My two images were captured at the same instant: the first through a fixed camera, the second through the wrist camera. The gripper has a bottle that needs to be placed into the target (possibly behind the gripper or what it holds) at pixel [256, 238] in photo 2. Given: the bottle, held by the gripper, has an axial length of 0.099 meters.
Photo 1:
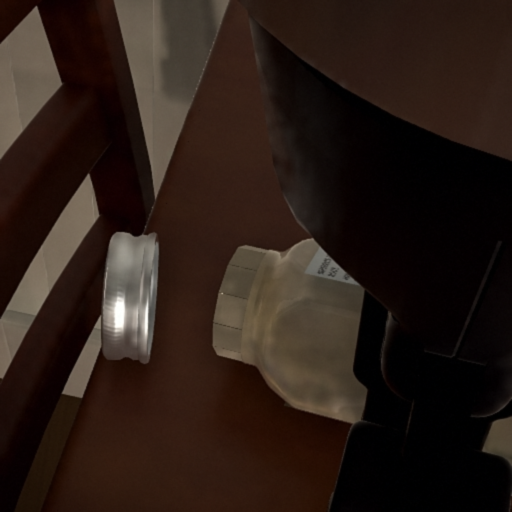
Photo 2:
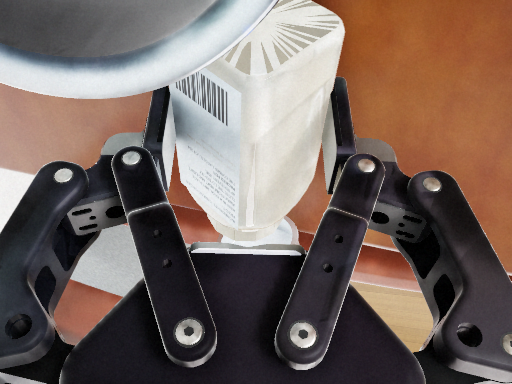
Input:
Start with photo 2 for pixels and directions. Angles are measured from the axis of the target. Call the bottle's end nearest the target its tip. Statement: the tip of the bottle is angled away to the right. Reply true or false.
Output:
false
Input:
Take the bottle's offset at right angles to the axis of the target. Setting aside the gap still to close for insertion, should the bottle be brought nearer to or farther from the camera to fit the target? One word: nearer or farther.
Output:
farther
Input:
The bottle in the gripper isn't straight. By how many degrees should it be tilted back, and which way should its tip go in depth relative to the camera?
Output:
15°, tip toward the camera
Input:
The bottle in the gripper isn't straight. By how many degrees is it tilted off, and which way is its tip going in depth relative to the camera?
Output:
15°, tip away from the camera
